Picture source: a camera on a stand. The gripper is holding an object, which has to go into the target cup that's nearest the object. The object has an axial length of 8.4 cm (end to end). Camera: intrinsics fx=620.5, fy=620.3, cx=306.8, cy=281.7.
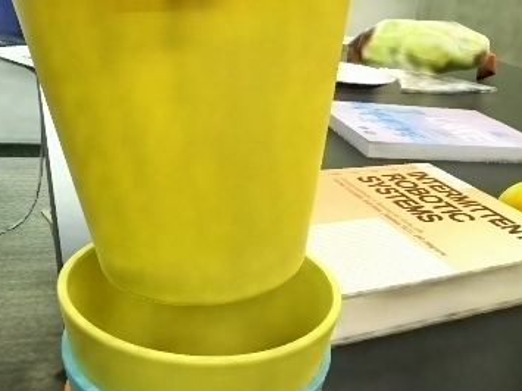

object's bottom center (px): (205, 257)
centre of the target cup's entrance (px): (205, 278)
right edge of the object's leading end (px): (303, 254)
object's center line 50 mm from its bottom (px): (192, 72)
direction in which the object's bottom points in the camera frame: [-0.02, 0.87, 0.49]
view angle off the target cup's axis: 61°
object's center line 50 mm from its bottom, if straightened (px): (217, 74)
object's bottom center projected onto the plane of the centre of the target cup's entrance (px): (204, 278)
